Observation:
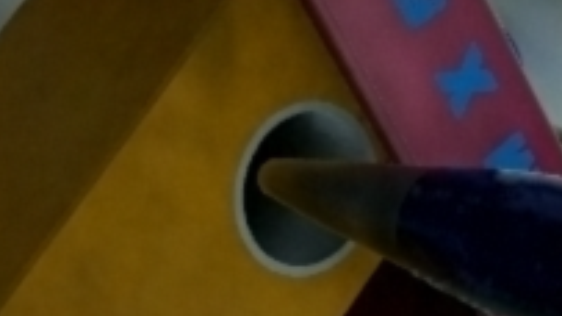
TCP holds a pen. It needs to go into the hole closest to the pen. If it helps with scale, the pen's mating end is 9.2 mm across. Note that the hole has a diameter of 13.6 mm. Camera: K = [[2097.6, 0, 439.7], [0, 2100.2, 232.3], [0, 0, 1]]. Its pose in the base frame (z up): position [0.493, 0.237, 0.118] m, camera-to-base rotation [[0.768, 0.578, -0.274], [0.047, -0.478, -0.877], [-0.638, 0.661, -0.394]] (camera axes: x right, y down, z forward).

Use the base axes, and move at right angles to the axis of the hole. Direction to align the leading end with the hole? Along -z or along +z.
-z
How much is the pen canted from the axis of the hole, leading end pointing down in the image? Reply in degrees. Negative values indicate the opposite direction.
0
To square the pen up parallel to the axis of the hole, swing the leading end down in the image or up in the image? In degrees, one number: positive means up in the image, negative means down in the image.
0
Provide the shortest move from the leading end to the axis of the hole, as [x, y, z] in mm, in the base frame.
[4.4, -5.9, -5.2]
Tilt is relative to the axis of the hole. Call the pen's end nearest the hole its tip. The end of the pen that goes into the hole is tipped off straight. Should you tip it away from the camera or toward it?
away
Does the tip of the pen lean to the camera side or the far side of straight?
It leans to the camera side, by 8°.
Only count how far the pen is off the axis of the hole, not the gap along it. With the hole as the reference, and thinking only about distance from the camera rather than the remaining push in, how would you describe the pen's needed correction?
Further from the camera
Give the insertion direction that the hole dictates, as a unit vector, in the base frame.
[-0.80, -0.60, 0.00]
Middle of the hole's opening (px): (307, 189)
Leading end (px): (267, 175)
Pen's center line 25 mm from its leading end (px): (497, 239)
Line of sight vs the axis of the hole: 38°
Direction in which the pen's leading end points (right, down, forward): [-0.73, -0.21, 0.65]
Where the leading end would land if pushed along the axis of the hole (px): (226, 164)
